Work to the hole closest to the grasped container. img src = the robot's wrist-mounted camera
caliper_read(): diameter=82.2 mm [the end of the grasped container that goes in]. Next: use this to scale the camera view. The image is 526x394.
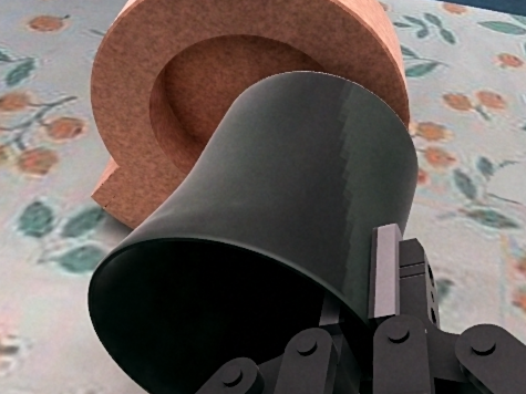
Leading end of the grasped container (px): [317, 159]
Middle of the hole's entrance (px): [249, 125]
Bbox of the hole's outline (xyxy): [149, 34, 349, 198]
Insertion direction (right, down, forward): [0.05, -0.63, 0.78]
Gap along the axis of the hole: 13.9 mm
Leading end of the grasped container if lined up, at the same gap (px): [245, 145]
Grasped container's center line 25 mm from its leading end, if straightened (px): [314, 201]
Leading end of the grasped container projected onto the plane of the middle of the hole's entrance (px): [318, 139]
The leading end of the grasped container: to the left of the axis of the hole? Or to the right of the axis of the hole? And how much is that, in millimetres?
30.0 mm right
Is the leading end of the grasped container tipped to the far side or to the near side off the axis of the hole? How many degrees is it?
1° to the far side
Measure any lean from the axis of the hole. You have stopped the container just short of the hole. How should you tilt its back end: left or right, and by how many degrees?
Right, 12°
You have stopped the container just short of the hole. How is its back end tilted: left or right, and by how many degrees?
Left, 12°
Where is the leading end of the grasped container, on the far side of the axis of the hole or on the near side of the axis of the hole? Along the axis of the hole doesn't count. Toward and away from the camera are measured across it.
Far side
